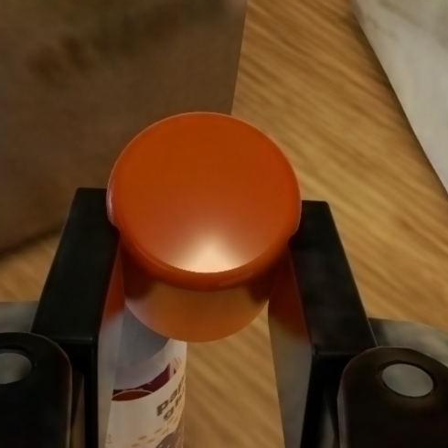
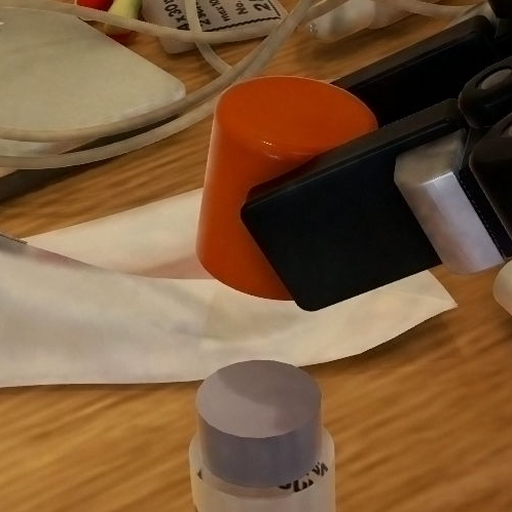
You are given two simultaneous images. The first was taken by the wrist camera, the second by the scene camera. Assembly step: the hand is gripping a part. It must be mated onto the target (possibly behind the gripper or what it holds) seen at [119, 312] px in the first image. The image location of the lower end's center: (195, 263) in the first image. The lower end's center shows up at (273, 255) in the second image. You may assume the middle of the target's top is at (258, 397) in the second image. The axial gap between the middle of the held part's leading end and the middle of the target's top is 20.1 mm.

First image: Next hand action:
Tilt the part's upper end 10° to the far side, pivoting on its lower end. Move the part 13 mm left and 1 mm to the far side. Then push it straight on.
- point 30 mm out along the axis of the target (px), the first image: (110, 225)
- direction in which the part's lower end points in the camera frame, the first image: [-0.07, 0.42, 0.91]
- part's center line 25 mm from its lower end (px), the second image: (296, 126)
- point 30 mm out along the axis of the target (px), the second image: (250, 248)
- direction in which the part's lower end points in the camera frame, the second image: [-0.08, 0.81, 0.59]
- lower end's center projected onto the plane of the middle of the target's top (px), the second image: (277, 351)
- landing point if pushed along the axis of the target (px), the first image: (192, 316)
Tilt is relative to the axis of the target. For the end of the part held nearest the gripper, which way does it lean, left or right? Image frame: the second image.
right
